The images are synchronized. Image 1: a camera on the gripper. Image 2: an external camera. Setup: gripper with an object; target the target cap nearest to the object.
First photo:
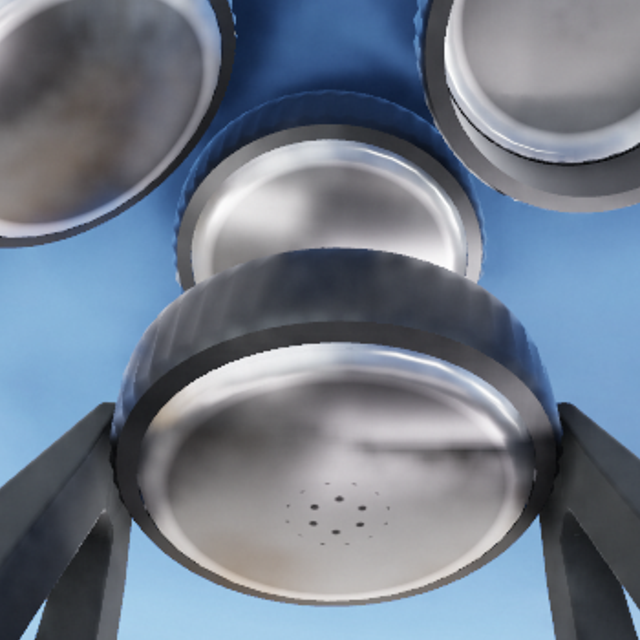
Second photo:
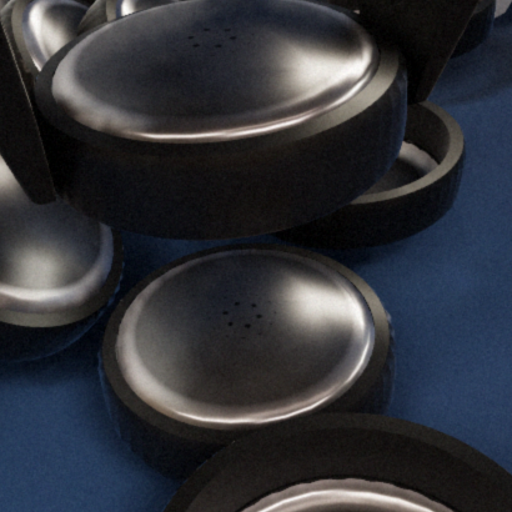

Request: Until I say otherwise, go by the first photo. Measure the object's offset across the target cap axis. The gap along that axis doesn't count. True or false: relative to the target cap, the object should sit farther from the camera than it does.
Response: True
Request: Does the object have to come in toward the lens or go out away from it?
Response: out
